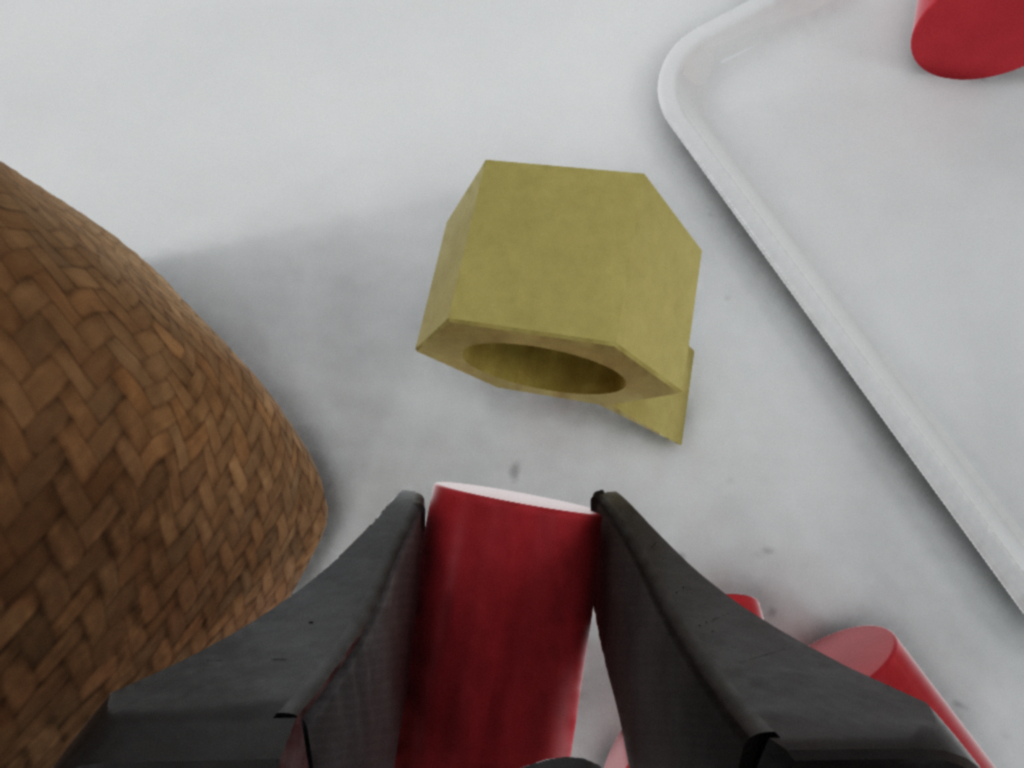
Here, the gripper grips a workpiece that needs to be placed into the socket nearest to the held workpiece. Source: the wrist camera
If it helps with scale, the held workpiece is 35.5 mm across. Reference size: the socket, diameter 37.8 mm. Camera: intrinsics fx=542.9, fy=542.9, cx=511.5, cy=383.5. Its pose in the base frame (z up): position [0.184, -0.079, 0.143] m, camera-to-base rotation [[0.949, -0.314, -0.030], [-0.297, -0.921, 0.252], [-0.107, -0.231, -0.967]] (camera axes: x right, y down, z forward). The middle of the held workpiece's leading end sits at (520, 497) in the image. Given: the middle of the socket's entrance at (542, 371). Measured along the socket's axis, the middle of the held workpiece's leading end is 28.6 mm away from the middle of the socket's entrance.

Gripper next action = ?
Tilt the workpiece's back end 4 degrees toward the camera, pivoting on its leading end. Shift the workpiece 7 mm away from the camera. Then slide it straight in.
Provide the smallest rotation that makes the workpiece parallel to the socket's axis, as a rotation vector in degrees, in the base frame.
[-4, 2, -1]
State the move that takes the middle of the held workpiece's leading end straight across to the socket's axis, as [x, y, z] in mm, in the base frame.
[-1.0, 0.6, -6.9]
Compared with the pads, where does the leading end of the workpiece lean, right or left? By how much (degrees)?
Right, 9 degrees
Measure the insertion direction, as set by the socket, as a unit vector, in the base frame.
[0.48, 0.88, 0.00]
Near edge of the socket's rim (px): (546, 348)
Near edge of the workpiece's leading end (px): (519, 503)
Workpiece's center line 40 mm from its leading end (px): (484, 703)
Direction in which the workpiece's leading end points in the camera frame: [0.18, -0.97, 0.14]
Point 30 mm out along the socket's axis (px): (516, 503)
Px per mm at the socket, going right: 4.4
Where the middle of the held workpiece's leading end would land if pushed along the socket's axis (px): (545, 364)
